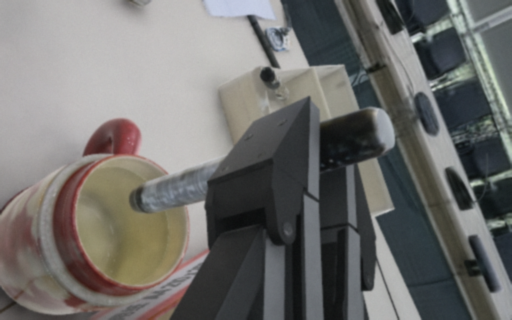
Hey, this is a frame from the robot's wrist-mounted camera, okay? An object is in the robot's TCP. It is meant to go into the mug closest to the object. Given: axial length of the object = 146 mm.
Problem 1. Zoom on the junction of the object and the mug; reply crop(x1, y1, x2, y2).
crop(10, 80, 250, 320)
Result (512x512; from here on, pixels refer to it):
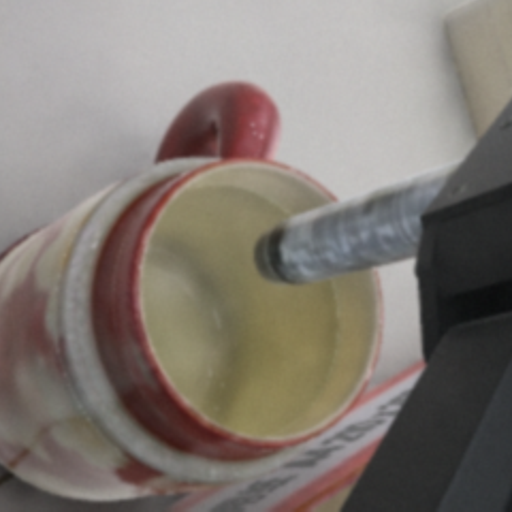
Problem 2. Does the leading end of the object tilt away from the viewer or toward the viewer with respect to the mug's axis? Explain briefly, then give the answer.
If it were straight, the object would be seen about 38° from end-on
It's seen about 33° from end-on
Its rear end leans 38 - 33 = 5° toward the viewer, so its leading end points away from the viewer
Final answer: Away
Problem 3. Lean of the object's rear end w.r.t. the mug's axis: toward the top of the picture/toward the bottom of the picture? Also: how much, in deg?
4 degrees down
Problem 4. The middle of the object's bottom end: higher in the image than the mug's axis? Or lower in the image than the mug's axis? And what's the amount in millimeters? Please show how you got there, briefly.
Leading end at (277, 257), mug at (276, 294)
Gap along the axis ≈ 4.2 mm
Pushed straight in, it lands at (267, 261)
Its miss has a component of 34.3 px toward the top of the picture
Scale that way ≈ 3.7 px/mm
Offset = 34.3 / 3.7 = 9.3 mm
Final answer: 9.3 mm higher
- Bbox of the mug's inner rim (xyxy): [142, 165, 379, 437]
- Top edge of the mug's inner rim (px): (226, 167)
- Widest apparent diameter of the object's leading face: 57 px
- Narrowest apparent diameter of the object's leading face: 50 px
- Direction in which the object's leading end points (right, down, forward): [-0.74, 0.23, 0.63]
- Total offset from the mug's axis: 9.4 mm
